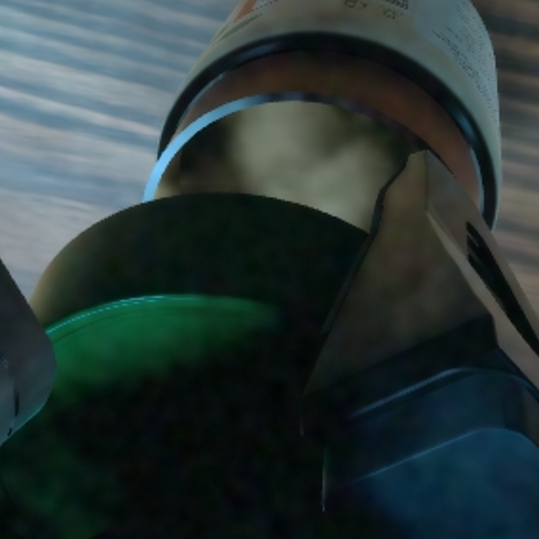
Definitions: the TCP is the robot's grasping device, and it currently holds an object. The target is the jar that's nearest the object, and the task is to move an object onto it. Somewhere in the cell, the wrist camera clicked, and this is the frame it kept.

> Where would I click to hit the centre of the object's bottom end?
(242,376)
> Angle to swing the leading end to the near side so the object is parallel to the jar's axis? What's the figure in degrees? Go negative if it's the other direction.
-4
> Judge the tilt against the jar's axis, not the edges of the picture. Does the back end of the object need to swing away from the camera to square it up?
No
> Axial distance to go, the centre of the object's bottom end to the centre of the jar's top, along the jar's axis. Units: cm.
2.81 cm
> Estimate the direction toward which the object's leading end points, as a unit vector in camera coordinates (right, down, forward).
[0.11, -0.48, 0.87]
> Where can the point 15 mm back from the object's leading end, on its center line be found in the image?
(225,455)
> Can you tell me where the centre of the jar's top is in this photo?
(305,248)
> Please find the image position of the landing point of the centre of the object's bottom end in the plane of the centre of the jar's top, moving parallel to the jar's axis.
(277,272)
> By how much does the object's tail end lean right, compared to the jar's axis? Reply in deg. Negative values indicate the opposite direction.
5
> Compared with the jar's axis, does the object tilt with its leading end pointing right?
No
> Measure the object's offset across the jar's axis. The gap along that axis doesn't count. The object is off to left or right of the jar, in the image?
Left
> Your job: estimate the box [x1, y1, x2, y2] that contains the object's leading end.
[24, 191, 468, 526]
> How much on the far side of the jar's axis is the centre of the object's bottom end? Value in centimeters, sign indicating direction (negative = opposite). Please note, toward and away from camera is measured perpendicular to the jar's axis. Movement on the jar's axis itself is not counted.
0.65
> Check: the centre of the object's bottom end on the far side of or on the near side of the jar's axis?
Far side
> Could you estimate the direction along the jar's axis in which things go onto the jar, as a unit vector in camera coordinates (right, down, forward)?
[0.17, -0.39, 0.91]
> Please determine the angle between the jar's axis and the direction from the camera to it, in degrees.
34 degrees
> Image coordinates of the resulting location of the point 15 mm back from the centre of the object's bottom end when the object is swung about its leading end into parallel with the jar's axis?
(218,446)
